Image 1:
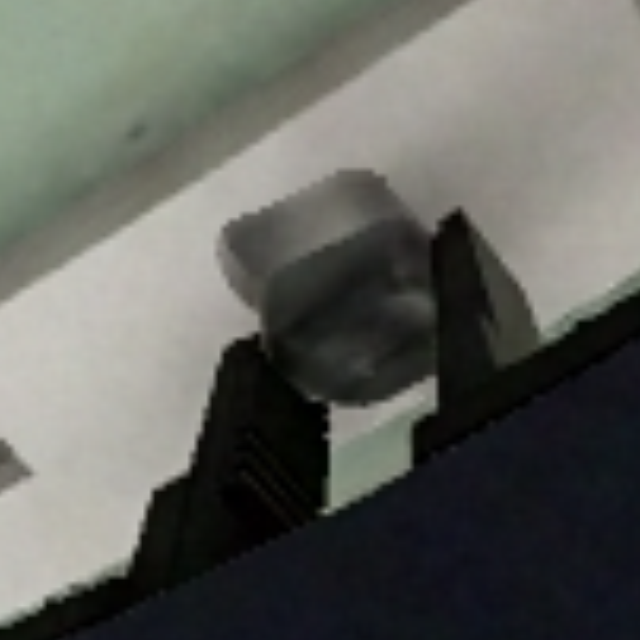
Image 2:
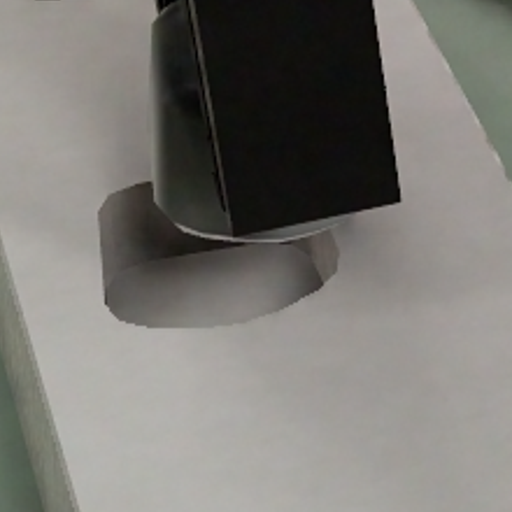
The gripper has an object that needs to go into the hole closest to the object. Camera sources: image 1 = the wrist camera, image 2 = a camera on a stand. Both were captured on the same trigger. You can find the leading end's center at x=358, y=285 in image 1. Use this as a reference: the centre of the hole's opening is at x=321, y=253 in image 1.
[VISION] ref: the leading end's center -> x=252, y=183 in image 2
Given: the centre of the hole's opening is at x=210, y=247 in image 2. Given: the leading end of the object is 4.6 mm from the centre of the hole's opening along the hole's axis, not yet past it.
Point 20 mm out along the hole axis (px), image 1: x=321, y=331
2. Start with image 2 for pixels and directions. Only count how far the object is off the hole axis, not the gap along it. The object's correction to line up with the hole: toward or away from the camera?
Toward
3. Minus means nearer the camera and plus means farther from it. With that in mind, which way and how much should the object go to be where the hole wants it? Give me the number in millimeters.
-3.4 mm
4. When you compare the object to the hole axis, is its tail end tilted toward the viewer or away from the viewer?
Away
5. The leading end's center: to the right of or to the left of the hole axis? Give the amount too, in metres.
Right, 0.0045 m
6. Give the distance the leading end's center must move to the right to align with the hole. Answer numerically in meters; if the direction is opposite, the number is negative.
-0.0045
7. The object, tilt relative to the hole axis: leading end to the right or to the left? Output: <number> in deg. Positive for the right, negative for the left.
-8
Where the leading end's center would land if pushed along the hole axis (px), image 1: x=357, y=268
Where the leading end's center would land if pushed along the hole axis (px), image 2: x=256, y=225
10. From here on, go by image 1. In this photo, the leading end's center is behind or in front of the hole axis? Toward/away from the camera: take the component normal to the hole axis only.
Behind
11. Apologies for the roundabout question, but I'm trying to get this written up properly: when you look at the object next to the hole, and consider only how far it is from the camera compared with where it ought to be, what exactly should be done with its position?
Move it closer to the camera
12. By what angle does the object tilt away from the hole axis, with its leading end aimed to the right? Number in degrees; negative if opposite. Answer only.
-5
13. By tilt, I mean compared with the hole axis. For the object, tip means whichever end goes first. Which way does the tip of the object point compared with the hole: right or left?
Left
